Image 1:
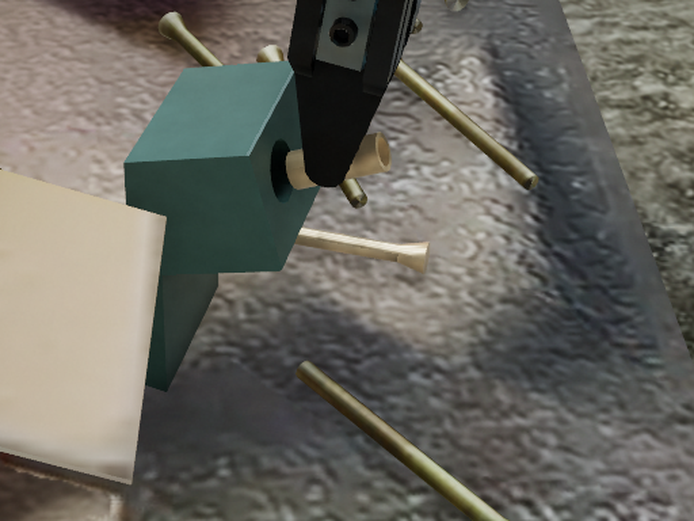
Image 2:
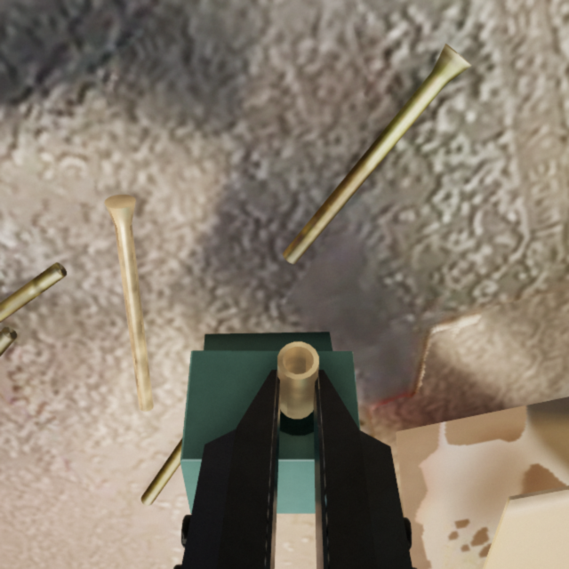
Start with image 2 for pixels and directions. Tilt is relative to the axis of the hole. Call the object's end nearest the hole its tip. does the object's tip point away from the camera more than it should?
yes
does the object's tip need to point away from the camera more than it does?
no
